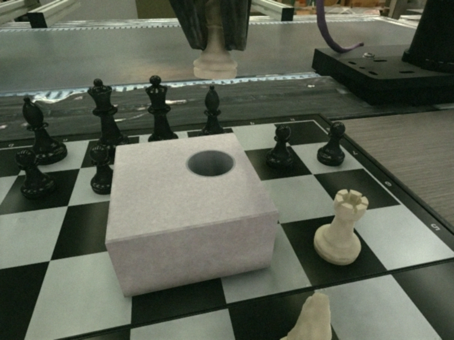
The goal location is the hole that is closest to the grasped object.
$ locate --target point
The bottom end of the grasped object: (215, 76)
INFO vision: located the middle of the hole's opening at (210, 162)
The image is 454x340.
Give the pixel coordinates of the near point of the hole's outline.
(210, 176)
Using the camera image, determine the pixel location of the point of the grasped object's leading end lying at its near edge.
(215, 79)
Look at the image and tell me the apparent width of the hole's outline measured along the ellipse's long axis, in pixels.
46 px
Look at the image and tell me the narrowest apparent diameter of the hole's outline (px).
26 px
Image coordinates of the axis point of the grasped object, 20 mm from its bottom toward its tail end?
(216, 14)
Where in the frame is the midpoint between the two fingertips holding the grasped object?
(213, 45)
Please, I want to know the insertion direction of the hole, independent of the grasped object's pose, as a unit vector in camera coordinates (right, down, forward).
[-0.01, 0.81, 0.58]
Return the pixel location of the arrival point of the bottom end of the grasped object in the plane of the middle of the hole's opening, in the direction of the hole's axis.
(216, 150)
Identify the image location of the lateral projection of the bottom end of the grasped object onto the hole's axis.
(208, 85)
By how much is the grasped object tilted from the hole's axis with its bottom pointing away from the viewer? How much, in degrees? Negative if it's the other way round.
-9.6
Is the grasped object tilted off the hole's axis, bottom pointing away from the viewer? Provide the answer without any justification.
no
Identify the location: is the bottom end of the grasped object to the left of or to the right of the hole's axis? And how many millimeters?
right, 2.4 mm
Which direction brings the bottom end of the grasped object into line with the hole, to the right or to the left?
left
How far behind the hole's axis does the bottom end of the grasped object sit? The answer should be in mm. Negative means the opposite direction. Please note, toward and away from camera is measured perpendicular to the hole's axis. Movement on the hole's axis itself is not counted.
+9.6
